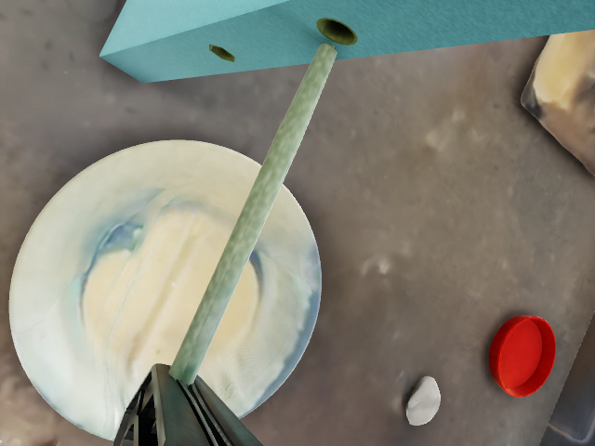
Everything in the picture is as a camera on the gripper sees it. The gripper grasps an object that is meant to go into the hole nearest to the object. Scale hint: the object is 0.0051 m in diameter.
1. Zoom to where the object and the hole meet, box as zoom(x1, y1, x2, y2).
zoom(200, 0, 400, 200)
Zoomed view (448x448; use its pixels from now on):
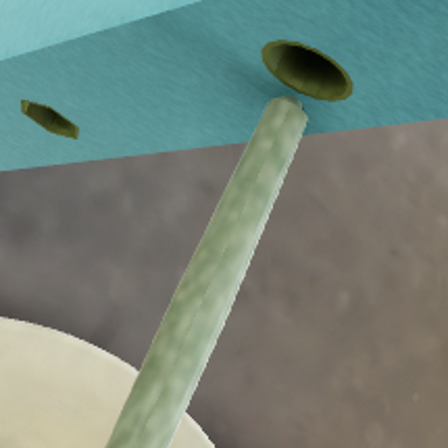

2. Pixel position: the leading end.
[292, 101]

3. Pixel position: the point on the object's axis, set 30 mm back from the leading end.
[159, 397]

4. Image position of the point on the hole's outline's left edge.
[267, 52]

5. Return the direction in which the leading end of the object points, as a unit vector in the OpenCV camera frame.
[0.40, -0.91, 0.08]

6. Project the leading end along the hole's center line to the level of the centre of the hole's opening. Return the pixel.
[293, 99]

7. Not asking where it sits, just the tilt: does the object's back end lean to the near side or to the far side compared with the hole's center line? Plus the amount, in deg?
Far side, 1 degree

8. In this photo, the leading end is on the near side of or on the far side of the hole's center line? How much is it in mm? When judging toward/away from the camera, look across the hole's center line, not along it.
Far side, 6.0 mm
